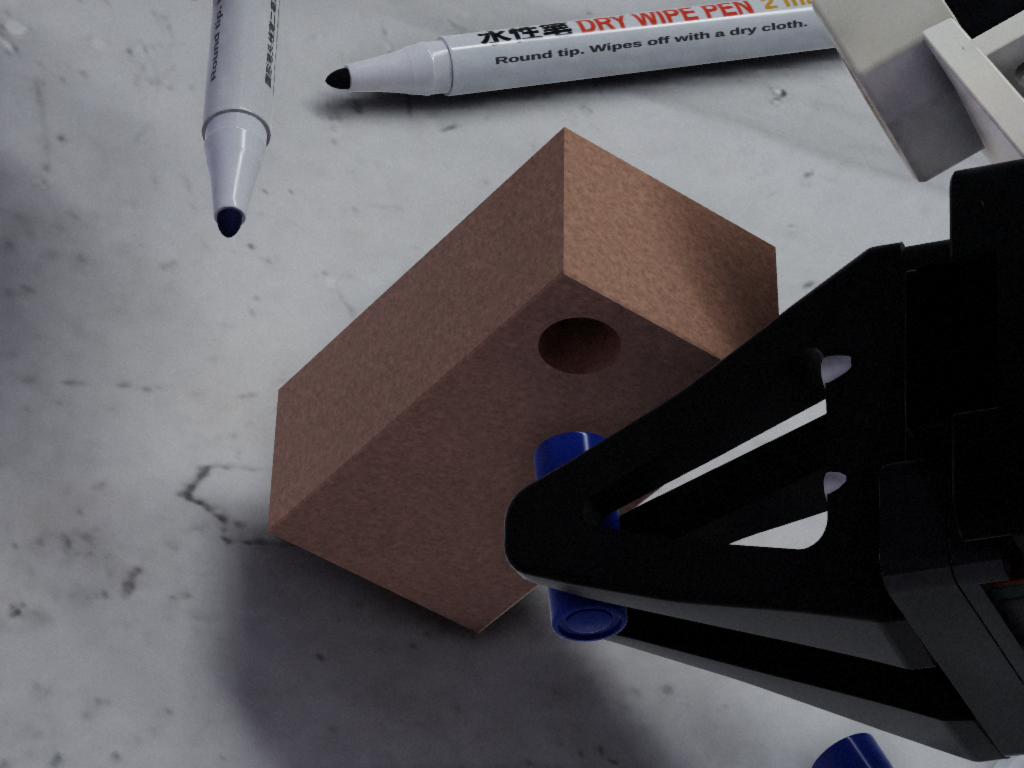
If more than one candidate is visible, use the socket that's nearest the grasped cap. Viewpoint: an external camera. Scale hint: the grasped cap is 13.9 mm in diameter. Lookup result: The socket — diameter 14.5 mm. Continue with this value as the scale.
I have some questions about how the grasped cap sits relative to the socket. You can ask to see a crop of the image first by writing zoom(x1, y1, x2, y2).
zoom(370, 190, 840, 660)
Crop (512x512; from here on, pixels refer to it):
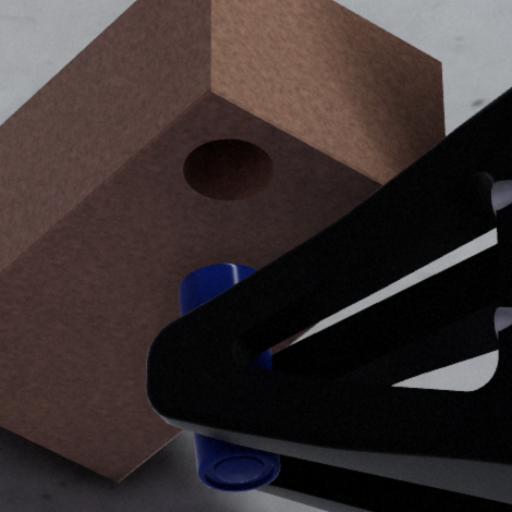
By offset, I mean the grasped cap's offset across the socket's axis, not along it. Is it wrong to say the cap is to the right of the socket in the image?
Yes
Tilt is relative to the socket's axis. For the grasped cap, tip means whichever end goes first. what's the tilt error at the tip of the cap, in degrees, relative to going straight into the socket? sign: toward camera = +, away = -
+9°
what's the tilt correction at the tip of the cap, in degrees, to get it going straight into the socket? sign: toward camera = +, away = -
-9°
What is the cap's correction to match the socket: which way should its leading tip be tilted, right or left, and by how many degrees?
Right, 5 degrees
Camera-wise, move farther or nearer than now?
Nearer
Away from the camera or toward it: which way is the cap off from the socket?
away
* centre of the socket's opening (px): [228, 170]
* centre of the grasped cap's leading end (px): [221, 286]
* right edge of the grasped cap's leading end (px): [265, 283]
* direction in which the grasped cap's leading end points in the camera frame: [-0.07, -0.84, 0.54]
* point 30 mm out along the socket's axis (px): [228, 312]
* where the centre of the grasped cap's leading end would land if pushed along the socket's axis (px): [222, 214]
